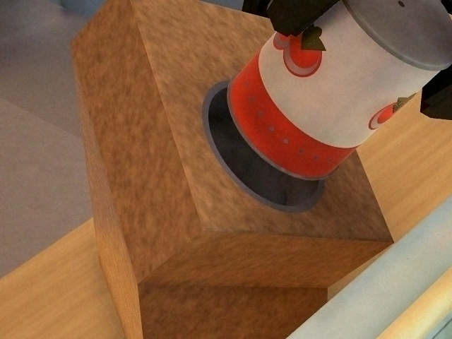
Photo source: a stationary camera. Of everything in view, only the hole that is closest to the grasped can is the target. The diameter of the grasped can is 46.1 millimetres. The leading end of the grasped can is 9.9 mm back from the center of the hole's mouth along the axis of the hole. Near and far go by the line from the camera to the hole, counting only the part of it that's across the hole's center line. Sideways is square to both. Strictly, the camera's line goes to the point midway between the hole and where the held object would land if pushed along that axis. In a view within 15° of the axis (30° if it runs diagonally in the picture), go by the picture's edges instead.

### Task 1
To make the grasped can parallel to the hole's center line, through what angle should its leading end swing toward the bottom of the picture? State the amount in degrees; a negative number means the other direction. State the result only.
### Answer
-4
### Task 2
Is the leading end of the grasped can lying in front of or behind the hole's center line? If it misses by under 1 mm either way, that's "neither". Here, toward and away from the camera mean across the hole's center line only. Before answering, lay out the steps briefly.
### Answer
Leading end at [285, 122], hole at [265, 144]
Gap along the axis ≈ 9.9 mm
Pushed straight in, it lands at [266, 138]
Its miss has a component of 5.0 px away from the viewer
Scale that way ≈ 1.7 px/mm
Offset = 5.0 / 1.7 = 2.9 mm
Final answer: behind
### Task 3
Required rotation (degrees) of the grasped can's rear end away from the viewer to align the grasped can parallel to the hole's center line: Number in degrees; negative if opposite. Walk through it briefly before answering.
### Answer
If it were straight, the grasped can would be seen about 57° from end-on
It's seen about 55° from end-on
Its rear end leans 57 - 55 = 2° toward the viewer, so its leading end points away from the viewer
Final answer: 2
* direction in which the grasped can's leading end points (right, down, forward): [-0.54, 0.56, 0.63]
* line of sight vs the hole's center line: 55°
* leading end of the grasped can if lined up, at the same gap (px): [284, 128]
